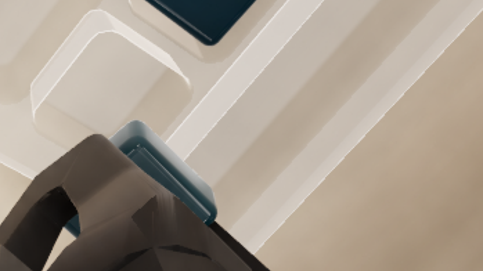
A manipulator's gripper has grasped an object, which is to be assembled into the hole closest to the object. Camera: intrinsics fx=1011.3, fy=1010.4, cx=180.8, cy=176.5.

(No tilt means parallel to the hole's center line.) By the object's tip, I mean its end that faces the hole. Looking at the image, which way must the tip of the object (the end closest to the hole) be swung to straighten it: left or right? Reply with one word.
left
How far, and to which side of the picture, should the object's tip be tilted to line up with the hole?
8° to the left
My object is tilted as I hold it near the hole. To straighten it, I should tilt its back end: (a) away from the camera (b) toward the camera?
a
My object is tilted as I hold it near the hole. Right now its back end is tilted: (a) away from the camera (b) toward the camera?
b
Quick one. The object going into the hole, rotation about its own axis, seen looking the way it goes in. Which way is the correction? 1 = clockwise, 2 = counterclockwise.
2
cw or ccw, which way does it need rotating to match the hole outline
ccw
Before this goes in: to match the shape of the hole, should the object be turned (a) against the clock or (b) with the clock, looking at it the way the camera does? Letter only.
a
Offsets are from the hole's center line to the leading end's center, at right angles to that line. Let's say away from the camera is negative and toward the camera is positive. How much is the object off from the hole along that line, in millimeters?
-7.0 mm
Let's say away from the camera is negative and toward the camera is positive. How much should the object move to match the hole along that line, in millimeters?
+7.0 mm
